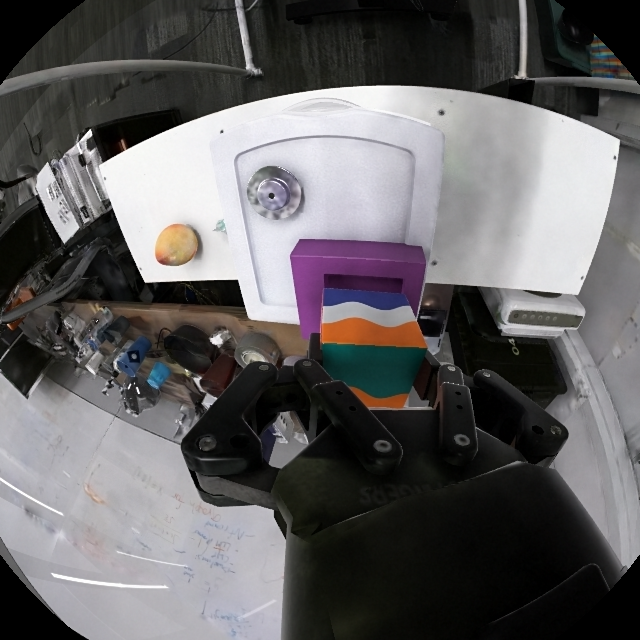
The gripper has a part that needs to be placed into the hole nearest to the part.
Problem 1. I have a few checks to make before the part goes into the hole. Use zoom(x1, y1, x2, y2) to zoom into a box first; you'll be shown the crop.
zoom(230, 190, 470, 430)
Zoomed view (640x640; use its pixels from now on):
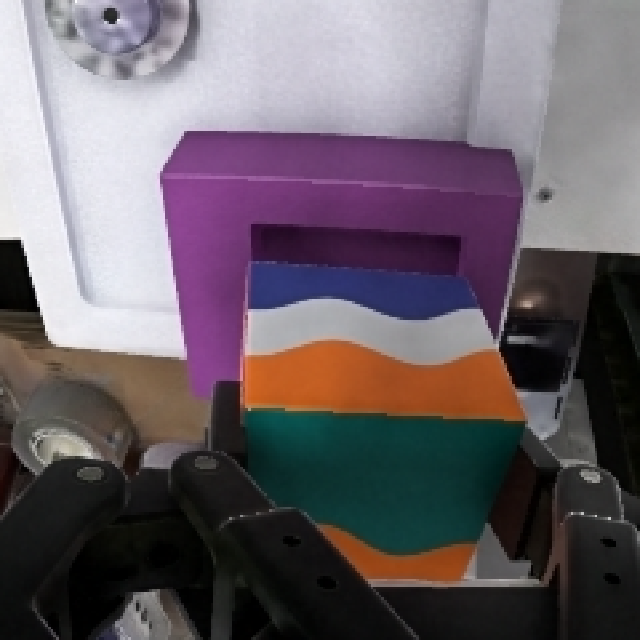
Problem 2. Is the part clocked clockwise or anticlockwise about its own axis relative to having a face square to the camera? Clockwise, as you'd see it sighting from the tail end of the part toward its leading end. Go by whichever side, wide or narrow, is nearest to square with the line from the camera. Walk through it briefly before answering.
Across its leading end, its midline runs from (241, 351) to (445, 363)
Square to the camera, that would run from (243, 373) to (447, 342)
So it's rolled about 15° clockwise
Answer: Clockwise
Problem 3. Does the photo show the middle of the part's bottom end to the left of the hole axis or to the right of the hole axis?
Left
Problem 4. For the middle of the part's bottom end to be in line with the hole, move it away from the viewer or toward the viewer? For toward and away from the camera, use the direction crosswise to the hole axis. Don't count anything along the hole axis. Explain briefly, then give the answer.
Leading end at (345, 357), hole at (355, 315)
Gap along the axis ≈ 27.4 mm
Pushed straight in, it lands at (353, 297)
Its miss has a component of 18.1 px toward the viewer
Scale that way ≈ 2.6 px/mm
Offset = 18.1 / 2.6 = 7.0 mm
Answer: Away
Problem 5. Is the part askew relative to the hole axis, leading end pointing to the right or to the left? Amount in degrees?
10 deg left
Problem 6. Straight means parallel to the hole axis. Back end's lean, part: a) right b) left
a
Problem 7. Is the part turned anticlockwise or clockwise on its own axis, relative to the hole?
Clockwise
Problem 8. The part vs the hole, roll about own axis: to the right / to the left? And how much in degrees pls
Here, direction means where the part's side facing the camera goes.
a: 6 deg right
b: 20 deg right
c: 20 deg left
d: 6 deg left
a
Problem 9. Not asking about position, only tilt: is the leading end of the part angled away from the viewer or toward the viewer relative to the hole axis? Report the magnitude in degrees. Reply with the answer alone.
7 deg away
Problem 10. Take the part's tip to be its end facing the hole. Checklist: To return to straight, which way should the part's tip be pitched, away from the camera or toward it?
The tip should be pitched 7° toward the camera.
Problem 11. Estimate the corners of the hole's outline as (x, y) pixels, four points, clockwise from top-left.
(249, 222), (468, 236), (444, 396), (260, 380)
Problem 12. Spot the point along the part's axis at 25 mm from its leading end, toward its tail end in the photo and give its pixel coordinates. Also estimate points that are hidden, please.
(354, 418)
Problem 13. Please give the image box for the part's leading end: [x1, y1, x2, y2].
[235, 258, 468, 439]
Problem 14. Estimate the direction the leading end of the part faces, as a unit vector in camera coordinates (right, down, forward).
[0.03, -0.58, 0.82]
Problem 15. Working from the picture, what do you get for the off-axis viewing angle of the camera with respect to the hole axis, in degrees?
39
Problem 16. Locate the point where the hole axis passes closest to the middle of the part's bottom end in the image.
(347, 376)
